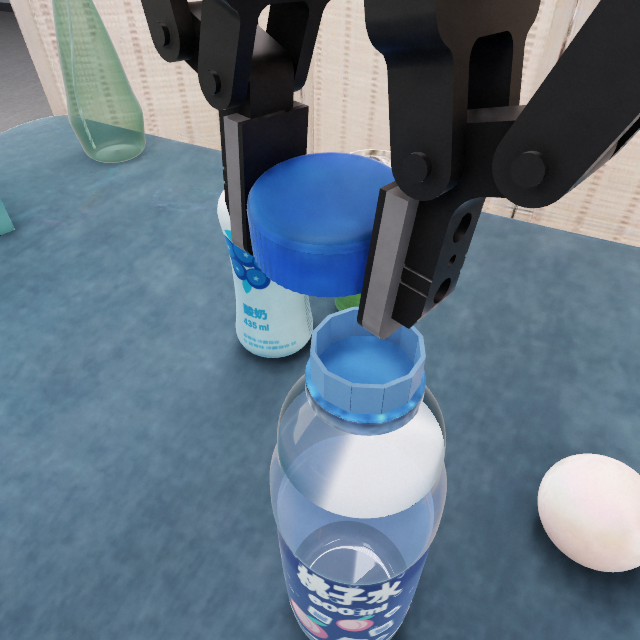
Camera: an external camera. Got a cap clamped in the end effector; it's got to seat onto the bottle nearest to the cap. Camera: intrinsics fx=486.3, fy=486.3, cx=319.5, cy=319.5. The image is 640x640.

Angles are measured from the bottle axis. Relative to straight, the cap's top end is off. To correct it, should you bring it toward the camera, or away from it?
away
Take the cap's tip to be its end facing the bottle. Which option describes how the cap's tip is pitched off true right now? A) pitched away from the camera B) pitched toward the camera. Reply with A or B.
A
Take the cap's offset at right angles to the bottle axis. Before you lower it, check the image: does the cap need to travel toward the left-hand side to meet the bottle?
No
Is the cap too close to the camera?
No.
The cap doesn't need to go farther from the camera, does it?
No, it doesn't.
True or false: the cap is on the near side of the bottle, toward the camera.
False
